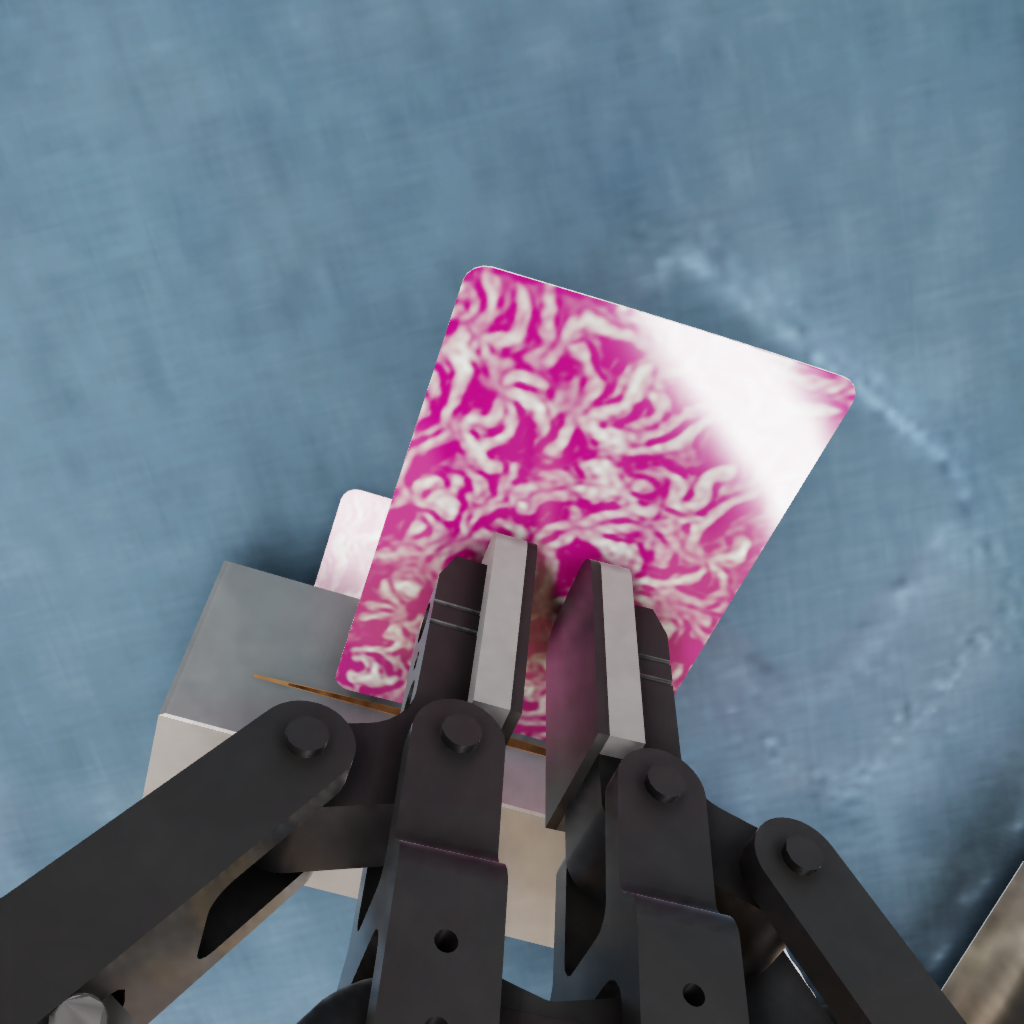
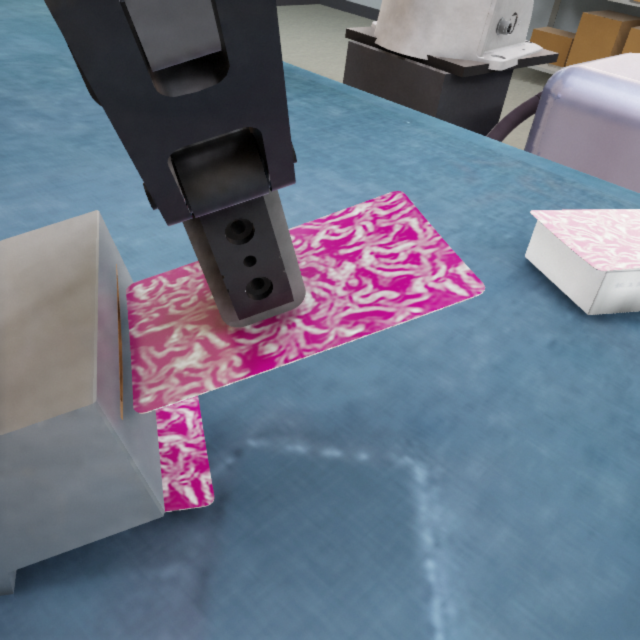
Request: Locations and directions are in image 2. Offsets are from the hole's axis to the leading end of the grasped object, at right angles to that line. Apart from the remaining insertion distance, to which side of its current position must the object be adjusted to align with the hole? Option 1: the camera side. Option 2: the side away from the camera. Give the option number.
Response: 2
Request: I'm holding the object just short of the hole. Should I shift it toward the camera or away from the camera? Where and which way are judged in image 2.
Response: I should shift it away from the camera.
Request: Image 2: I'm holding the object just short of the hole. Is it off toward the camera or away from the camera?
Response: It's off toward the camera.
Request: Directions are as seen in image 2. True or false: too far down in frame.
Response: True
